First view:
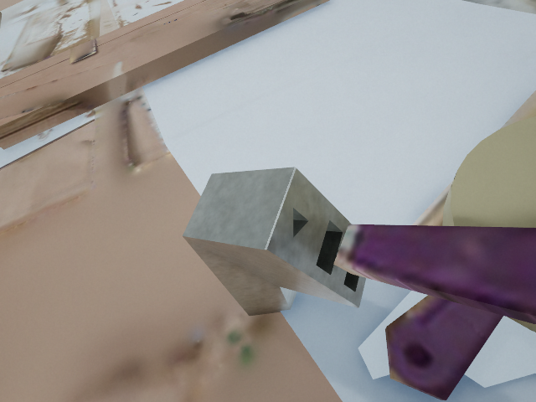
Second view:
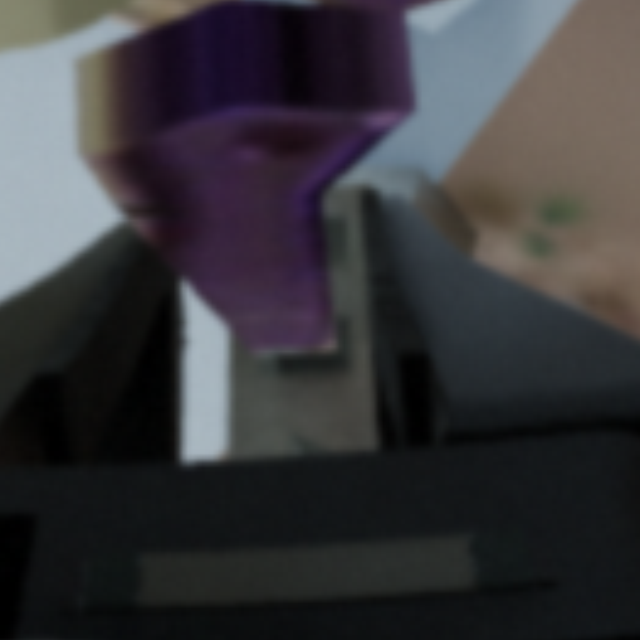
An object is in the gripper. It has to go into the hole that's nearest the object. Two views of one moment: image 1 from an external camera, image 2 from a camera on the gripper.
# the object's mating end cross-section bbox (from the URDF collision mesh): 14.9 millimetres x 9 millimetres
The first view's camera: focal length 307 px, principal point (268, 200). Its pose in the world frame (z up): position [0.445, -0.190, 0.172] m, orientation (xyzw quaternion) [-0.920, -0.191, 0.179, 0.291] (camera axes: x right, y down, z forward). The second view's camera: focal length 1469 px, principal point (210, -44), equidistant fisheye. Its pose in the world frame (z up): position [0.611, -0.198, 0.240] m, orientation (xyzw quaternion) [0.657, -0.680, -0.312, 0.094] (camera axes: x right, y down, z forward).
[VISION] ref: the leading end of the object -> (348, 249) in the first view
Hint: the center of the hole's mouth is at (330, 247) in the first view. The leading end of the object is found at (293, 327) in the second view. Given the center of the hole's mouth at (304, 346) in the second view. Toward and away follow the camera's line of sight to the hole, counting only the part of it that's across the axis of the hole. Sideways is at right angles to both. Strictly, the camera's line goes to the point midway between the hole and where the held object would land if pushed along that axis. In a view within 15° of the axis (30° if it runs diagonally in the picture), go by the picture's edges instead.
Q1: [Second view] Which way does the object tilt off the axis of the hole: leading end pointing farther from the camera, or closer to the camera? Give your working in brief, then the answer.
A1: Leading end at (293, 327)
50 mm back along its center line: (265, 266)
If it were straight, that would be at (234, 197)
The difference has a component of 71.2 px closer to the camera
At about 6.4 px/mm, that's 71.2 / 6.4 = 11.1 mm
Its rear end leans asin(11.1 / 50) = 13° that way, so its leading end points farther from the camera
Answer: Farther

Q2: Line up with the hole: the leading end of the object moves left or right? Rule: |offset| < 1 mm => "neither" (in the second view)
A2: neither

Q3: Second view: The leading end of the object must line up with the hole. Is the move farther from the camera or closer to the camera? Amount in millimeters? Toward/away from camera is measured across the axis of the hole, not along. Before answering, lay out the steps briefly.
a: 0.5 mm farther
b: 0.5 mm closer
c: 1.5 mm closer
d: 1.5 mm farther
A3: The second view: leading end at (293, 327), hole at (304, 346)
The first view: leading end at (348, 249), hole at (330, 247)
Let g be the gap along the axis, d the offset away from the second view's camera, and s the offset to the right in the second view
s ≈ -0.3 mm
In the second view it looks 3.7 mm out along the axis: 0.38 g + 0.92 d = 3.7
In the first view it looks 5.9 mm out along the axis: 0.85 g + 0.52 d + 0.03 s = 5.9
Solving: g = 6.0 mm, d = 1.5 mm
Answer: c
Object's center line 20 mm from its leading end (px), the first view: (406, 257)
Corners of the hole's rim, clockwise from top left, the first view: (329, 219), (342, 232), (330, 275), (316, 265)
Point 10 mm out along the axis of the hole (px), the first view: (358, 251)
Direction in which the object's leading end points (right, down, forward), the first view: [-0.56, 0.01, 0.83]
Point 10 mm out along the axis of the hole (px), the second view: (294, 325)
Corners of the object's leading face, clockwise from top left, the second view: (251, 304), (332, 298), (336, 350), (254, 356)
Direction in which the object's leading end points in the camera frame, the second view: [0.13, 0.41, 0.90]
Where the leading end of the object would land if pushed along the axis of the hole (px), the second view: (299, 339)
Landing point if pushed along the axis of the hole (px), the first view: (332, 246)

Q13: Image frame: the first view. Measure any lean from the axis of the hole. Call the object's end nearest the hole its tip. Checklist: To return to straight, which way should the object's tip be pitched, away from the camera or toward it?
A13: The tip should be pitched 13° toward the camera.

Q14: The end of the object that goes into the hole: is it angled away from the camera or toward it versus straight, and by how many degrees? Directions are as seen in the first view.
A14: Away from the camera, 13°

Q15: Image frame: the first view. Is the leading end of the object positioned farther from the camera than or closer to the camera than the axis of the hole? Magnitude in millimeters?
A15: 1.5 mm farther
